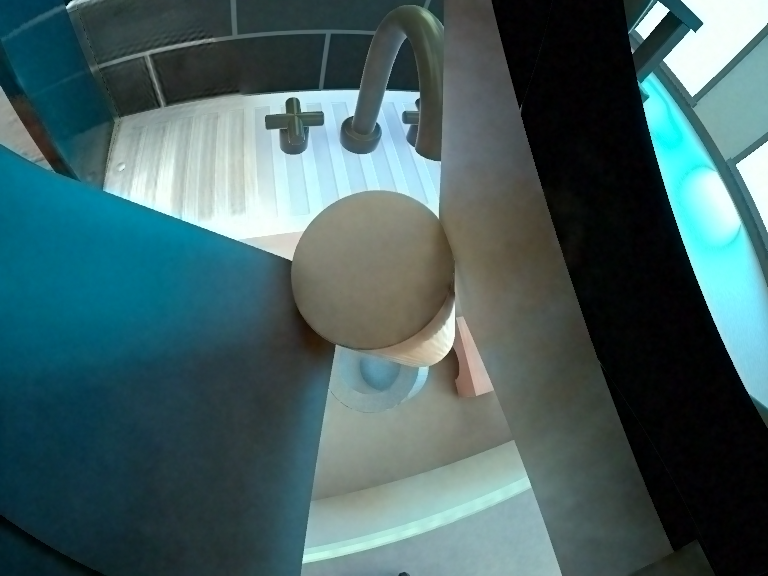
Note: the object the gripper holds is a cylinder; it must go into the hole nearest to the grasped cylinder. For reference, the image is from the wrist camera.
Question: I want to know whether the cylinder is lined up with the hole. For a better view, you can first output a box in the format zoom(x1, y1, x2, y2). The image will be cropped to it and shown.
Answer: zoom(320, 220, 570, 470)
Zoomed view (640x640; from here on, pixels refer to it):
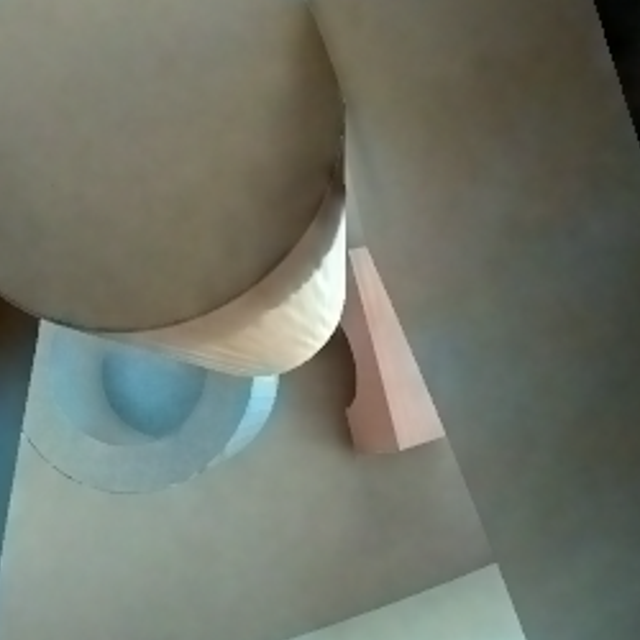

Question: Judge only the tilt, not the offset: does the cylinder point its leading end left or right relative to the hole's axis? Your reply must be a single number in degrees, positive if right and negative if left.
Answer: 0

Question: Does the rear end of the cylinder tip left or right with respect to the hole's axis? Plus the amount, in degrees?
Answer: 0°

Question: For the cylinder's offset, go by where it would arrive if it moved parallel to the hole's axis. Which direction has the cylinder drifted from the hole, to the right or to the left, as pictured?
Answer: It has drifted to the right.

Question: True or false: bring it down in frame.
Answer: True

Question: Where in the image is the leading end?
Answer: (255, 287)

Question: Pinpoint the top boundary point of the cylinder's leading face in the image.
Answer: (253, 199)

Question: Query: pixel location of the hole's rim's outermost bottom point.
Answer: (125, 446)

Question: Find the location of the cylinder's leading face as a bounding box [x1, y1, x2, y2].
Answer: [167, 200, 344, 376]

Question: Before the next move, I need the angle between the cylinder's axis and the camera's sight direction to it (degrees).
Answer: 9

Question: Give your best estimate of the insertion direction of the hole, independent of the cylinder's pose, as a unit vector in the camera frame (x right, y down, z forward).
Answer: [0.19, 0.24, 0.95]

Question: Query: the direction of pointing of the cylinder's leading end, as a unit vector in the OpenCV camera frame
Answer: [0.20, 0.25, 0.95]

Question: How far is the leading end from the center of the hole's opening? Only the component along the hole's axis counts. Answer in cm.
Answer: Can't tell exactly from nearly end-on: about 1.4 to 3.2 cm. A look from the side would settle it.

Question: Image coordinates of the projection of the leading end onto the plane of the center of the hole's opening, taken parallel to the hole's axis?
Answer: (263, 298)

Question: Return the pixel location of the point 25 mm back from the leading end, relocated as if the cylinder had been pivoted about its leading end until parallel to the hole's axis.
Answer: (237, 265)
